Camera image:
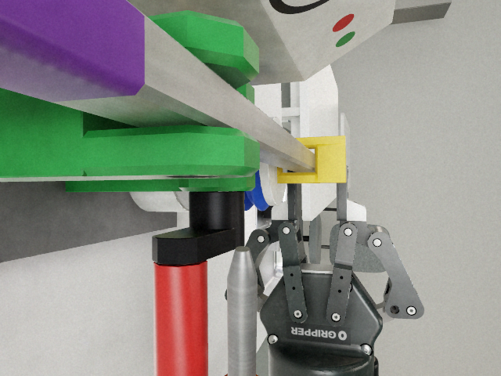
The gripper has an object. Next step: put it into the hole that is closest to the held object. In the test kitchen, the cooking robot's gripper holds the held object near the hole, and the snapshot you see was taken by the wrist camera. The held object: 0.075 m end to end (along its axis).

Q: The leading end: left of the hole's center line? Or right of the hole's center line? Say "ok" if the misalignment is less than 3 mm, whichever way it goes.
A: Right

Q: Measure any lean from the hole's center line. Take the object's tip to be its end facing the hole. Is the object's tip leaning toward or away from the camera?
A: It's leaning toward the camera.

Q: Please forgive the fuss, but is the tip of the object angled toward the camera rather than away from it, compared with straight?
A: Yes
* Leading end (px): (242, 248)
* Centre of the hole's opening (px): (192, 176)
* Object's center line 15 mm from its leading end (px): (242, 318)
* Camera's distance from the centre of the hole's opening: 7.4 cm
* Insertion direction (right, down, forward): [0.00, -1.00, 0.01]
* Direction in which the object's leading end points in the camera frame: [0.01, -0.97, -0.25]
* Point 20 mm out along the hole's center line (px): (192, 281)
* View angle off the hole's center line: 88°
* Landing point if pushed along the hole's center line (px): (242, 176)
